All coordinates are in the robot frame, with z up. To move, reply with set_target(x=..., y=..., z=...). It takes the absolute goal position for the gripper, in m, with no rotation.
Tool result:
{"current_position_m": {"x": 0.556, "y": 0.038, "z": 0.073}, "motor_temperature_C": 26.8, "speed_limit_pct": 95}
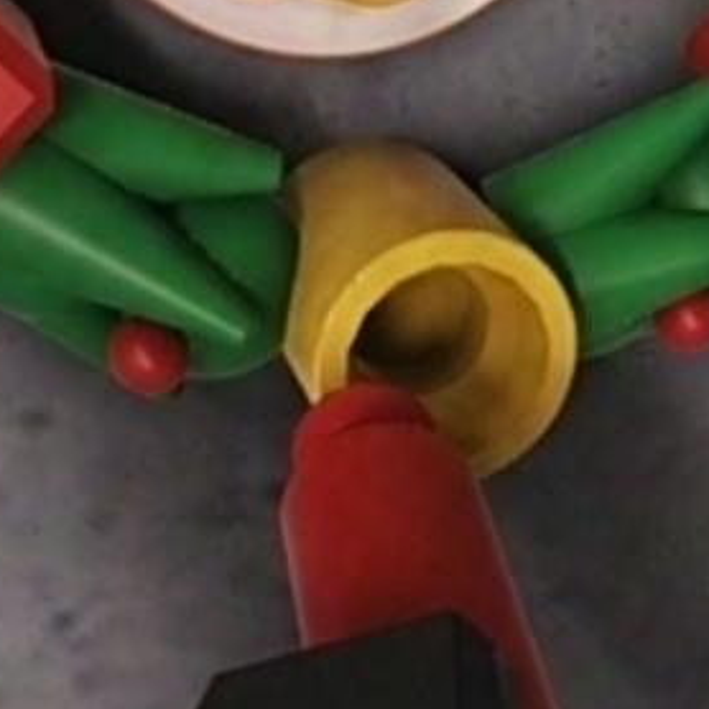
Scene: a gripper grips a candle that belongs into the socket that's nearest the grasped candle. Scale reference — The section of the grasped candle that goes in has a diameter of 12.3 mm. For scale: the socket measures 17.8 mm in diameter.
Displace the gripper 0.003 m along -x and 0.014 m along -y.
set_target(x=0.553, y=0.024, z=0.073)
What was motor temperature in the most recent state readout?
26.8 C
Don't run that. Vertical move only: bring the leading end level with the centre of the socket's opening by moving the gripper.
set_target(x=0.556, y=0.038, z=0.069)
